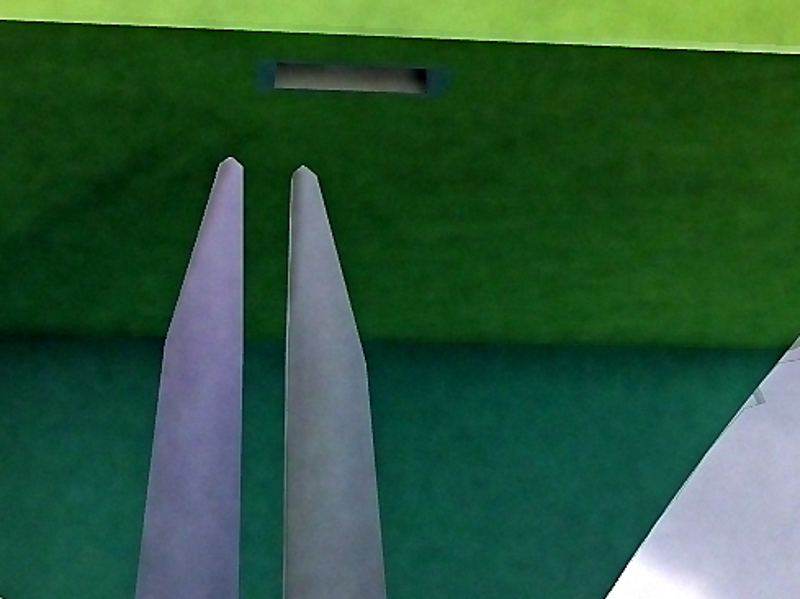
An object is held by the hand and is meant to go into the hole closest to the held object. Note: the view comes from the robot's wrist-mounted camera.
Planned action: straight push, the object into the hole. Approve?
No. Tilt the object's rear end 4° closer to the camera, pivoting on its leading end. Move the object 7 mm right and 3 mm farther from the camera. Then push it straight in.
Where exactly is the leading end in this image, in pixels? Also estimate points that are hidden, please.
(266, 158)
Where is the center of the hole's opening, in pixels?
(353, 78)
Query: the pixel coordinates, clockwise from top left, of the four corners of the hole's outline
(276, 62), (436, 69), (426, 93), (274, 87)
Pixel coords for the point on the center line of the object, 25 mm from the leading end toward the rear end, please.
(260, 506)
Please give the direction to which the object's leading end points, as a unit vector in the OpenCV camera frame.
[0.00, -0.97, 0.25]
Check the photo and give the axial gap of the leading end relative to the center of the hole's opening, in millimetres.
8 mm
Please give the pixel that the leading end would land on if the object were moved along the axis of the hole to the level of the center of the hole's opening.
(267, 61)
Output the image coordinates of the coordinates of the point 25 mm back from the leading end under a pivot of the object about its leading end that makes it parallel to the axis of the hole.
(260, 504)
